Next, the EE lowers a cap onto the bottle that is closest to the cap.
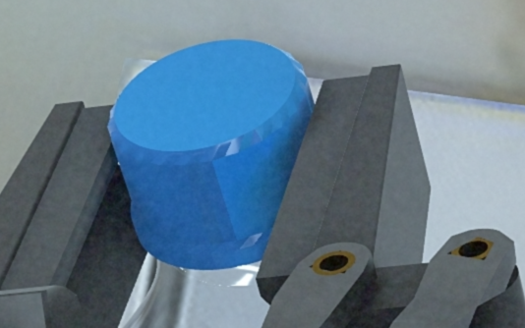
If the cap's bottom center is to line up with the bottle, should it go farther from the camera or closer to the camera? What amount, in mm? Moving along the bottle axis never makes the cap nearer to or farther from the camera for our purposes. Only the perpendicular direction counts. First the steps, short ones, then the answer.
Bottom at (238, 202), bottle at (240, 231)
Gap along the axis ≈ 6.1 mm
Pushed straight on, it lands at (238, 233)
Its miss has a component of 2.0 px closer to the camera
Scale that way ≈ 4.02 px/mm
Offset = 2.0 / 4.02 = 0.5 mm
Final answer: farther, 0.5 mm
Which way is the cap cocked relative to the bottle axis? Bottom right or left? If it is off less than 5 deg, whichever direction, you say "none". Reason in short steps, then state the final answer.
Bottom at (238, 202)
20 mm back along its center line: (205, 99)
If it were straight, that would be at (239, 97)
The difference has a component of 34.0 px left
At about 6.65 px/mm, that's 34.0 / 6.65 = 5.1 mm
Its top leans asin(5.1 / 20) = 15° that way, so its bottom points right
Final answer: right
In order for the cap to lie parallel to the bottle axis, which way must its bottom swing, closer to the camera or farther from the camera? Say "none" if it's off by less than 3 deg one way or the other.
none
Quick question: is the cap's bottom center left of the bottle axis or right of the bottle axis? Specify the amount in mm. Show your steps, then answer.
Bottom at (238, 202), bottle at (240, 231)
Gap along the axis ≈ 6.1 mm
Pushed straight on, it lands at (238, 233)
Its miss has a component of 2.4 px left
Scale that way ≈ 6.46 px/mm
Offset = 2.4 / 6.46 = 0.4 mm
Final answer: left, 0.4 mm
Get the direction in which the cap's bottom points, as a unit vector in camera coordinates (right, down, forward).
[0.24, 0.80, 0.55]
